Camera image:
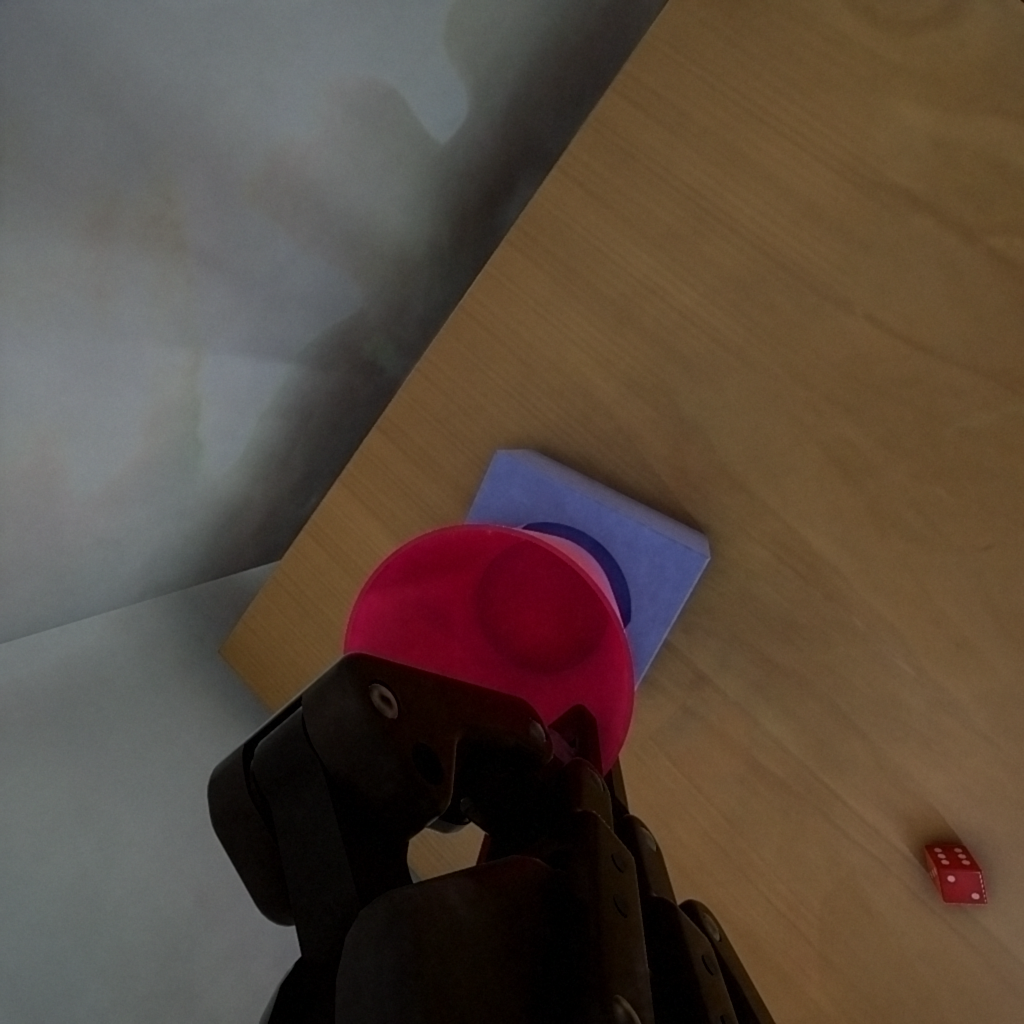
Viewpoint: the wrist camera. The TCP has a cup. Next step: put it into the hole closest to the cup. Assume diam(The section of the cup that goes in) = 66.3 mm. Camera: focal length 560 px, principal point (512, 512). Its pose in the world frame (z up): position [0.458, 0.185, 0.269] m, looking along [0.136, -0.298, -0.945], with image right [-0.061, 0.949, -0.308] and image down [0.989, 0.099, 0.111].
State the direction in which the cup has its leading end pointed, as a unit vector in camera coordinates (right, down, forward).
[0.25, -0.05, 0.97]

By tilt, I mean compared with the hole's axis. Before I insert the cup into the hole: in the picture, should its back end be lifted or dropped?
Dropped

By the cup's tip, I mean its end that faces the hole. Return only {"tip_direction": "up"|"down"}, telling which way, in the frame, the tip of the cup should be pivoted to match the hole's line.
{"tip_direction": "up"}

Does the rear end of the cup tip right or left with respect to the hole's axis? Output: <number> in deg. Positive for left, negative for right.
-4

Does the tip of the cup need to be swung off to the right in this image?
Yes.

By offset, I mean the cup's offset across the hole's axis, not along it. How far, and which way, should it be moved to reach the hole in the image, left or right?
0.9 mm right

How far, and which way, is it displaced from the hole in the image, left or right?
0.9 mm left

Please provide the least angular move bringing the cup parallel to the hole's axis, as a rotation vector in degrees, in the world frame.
[3, 4, 0]

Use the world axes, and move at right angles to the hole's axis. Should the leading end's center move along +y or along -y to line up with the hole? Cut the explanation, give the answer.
+y

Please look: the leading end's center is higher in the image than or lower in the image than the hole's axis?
higher

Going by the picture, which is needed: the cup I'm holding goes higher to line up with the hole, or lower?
lower

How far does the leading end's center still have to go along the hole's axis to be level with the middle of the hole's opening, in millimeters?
4.0 mm

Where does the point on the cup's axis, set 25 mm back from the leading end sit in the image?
(528, 619)

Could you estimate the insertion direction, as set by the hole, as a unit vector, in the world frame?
[0.00, 0.00, -1.00]

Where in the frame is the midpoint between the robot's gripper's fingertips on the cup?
(570, 741)

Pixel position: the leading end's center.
(542, 604)

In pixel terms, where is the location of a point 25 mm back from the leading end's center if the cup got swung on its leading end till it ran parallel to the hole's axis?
(524, 623)

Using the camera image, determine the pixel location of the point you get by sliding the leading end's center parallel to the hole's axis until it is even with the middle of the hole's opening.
(545, 601)

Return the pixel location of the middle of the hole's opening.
(547, 604)

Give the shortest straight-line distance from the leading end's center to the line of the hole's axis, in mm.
1.2
